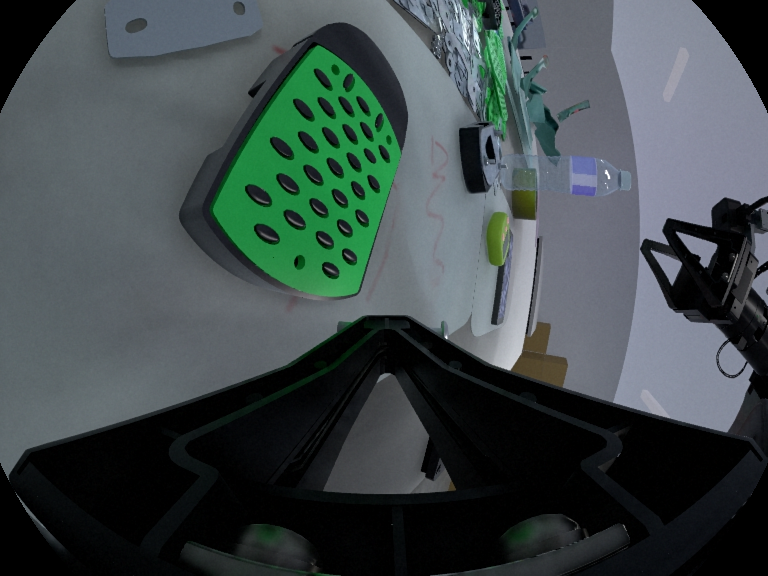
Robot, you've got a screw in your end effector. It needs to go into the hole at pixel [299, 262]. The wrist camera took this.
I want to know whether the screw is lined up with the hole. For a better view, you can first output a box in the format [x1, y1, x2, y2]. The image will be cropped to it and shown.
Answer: [220, 210, 410, 400]
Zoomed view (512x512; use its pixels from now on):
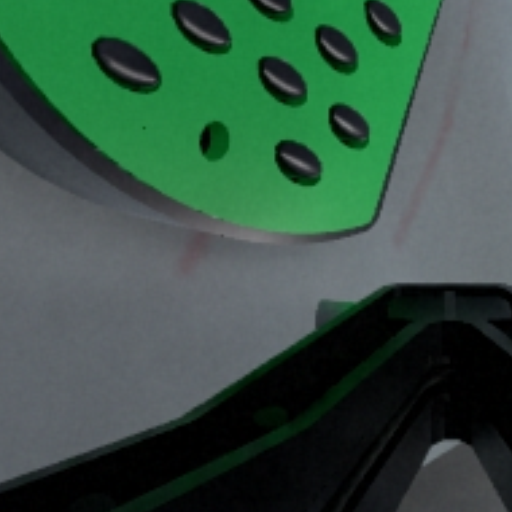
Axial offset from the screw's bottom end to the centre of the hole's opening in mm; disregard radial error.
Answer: 10.7 mm
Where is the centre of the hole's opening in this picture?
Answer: [214, 141]
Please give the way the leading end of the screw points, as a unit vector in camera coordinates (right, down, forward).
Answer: [-0.99, -0.05, 0.13]
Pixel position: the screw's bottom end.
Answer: [320, 317]
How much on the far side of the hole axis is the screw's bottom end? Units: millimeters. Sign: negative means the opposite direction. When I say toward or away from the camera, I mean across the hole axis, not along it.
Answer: 10.2
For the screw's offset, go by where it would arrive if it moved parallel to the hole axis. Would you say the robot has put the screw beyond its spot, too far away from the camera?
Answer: Yes
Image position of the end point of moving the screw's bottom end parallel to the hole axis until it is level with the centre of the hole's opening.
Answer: [251, 297]
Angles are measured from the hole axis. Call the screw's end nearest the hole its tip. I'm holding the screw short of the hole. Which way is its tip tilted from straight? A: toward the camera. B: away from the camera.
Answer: A
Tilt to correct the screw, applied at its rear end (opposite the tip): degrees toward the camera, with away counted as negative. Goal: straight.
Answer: 23.6°
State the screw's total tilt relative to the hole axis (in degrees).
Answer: 24.7
